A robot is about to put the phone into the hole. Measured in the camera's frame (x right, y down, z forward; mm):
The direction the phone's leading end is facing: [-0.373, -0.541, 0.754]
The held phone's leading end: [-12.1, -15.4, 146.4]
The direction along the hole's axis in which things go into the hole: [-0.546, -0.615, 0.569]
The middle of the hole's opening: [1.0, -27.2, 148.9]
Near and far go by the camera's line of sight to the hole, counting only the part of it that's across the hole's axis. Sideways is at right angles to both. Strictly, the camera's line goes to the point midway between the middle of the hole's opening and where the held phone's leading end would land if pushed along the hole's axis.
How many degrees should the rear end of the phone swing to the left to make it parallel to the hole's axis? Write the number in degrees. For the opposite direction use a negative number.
-3
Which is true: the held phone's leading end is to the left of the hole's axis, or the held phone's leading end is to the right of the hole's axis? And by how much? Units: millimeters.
17.4 mm left
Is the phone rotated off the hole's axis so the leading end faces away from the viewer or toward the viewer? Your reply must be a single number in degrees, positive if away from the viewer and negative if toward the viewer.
15
